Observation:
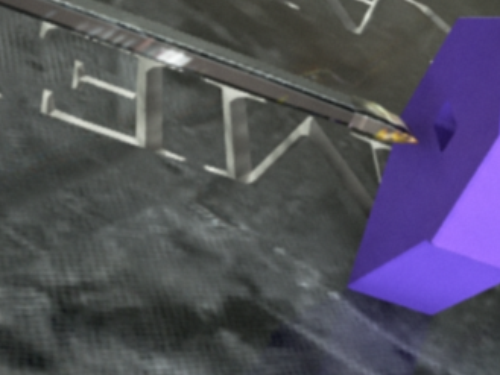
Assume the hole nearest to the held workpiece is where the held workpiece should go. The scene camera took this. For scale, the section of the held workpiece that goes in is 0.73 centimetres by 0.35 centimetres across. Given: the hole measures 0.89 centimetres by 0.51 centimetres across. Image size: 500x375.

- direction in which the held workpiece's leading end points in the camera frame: [0.88, 0.27, 0.38]
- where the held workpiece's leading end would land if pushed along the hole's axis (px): [439, 144]
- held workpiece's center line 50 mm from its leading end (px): [98, 20]
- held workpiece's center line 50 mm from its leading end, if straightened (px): [99, 16]
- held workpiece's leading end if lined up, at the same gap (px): [418, 115]

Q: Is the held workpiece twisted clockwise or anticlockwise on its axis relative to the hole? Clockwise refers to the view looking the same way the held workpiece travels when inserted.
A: anticlockwise

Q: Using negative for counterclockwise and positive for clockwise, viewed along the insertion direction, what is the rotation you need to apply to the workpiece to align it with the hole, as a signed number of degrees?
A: +10°
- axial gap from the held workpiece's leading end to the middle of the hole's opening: 4.6 mm
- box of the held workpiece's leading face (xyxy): [406, 123, 419, 145]
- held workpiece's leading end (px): [412, 134]

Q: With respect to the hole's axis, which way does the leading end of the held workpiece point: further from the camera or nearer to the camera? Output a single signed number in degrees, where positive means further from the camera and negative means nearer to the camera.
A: 1
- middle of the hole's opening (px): [445, 125]
